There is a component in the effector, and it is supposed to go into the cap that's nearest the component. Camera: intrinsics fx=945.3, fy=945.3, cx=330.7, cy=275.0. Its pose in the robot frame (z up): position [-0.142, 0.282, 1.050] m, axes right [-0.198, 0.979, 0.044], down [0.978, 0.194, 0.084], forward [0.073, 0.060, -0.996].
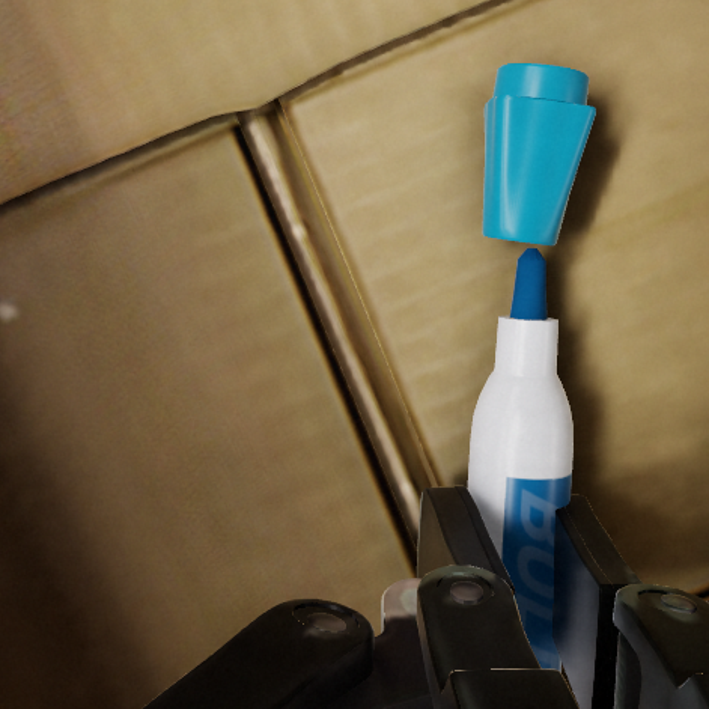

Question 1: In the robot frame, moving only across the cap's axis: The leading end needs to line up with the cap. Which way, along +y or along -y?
-y
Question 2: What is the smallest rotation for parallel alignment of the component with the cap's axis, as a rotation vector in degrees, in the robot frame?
[0, 2, -5]
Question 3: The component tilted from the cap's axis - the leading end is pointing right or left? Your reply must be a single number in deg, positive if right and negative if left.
-5
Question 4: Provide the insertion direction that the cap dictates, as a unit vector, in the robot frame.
[-1.00, -0.07, 0.00]
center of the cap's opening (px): [518, 241]
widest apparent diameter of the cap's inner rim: 66 px
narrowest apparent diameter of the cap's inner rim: 1 px
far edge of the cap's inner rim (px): [519, 240]
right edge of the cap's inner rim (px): [552, 245]
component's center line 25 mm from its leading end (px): [524, 393]
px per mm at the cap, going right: 6.0
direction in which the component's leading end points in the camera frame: [0.05, -1.00, -0.05]
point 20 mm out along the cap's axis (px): [501, 357]
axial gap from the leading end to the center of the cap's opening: 0.9 mm
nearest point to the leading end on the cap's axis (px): [518, 246]
